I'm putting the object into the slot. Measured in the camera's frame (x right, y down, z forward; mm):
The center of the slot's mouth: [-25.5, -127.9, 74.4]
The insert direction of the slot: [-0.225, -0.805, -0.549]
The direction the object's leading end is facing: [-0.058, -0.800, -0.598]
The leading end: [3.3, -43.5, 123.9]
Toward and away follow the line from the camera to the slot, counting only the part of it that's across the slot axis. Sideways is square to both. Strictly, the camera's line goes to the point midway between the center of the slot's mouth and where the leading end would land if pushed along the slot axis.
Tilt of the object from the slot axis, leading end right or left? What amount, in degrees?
9° right

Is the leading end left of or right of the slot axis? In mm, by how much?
5.8 mm right

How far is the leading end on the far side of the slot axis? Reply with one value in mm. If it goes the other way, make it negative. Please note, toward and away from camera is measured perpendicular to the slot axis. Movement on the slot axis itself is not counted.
-7.1

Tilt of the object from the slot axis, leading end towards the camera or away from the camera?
Towards
